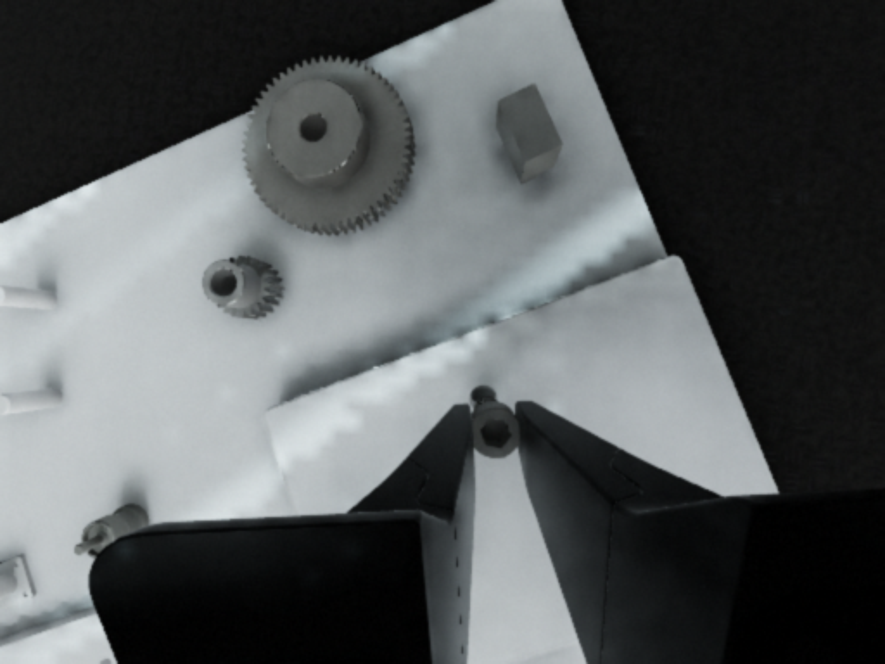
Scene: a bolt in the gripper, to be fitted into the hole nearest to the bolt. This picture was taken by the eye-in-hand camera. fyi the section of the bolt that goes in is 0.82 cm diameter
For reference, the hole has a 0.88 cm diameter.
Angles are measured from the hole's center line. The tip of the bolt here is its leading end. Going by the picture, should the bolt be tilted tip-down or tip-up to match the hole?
tip-down

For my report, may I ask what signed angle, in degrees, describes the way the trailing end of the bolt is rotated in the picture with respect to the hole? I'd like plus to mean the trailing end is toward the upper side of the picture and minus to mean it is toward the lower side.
-3°

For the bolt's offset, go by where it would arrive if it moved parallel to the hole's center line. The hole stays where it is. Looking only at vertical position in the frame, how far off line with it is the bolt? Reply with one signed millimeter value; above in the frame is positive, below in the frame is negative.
-2 mm

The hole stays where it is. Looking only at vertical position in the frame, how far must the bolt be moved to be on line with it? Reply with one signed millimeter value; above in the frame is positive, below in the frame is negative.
+2 mm

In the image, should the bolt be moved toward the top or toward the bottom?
Top

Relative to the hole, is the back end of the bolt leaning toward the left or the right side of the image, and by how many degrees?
Toward the right side, 4 degrees

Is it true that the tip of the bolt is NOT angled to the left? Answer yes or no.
no

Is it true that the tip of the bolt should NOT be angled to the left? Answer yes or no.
yes

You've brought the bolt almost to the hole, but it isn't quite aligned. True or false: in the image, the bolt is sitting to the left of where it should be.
False
